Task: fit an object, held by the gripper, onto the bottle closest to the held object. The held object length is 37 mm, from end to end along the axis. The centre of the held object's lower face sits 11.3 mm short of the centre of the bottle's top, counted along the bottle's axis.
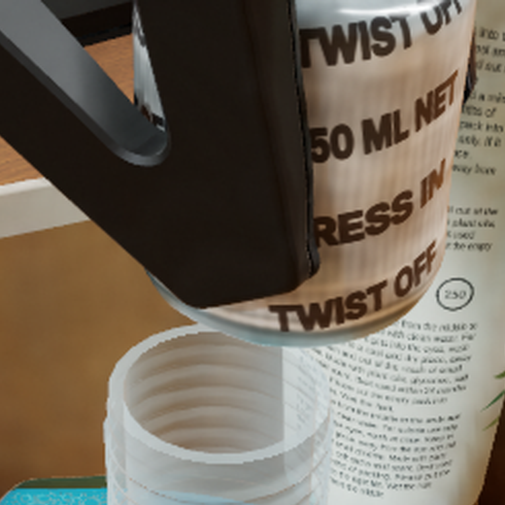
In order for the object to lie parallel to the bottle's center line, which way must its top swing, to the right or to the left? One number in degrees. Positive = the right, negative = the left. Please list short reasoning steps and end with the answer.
Bottom at (287,262)
20 mm back along its center line: (300,96)
If it were straight, that would be at (296,95)
The difference has a component of 3.9 px to the right
At about 10.28 px/mm, that's 3.9 / 10.28 = 0.4 mm
Its top leans asin(0.4 / 20) = 1° that way, so its bottom points to the left
Answer: -1
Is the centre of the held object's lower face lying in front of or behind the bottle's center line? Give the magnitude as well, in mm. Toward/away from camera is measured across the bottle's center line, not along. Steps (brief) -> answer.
Bottom at (287,262), bottle at (220,389)
Gap along the axis ≈ 11.3 mm
Pushed straight on, it lands at (283,345)
Its miss has a component of 47.5 px away from the viewer
Scale that way ≈ 5.7 px/mm
Offset = 47.5 / 5.7 = 8.3 mm
Answer: 8.3 mm behind
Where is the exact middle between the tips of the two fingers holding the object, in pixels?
(339,184)
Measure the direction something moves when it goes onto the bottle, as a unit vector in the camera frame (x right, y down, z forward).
[-0.16, 0.72, 0.67]
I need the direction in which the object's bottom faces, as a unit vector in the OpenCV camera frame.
[-0.18, 0.71, 0.68]
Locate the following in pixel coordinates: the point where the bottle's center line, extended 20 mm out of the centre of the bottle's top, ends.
(223,234)
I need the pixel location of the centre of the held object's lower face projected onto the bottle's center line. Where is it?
(222,305)
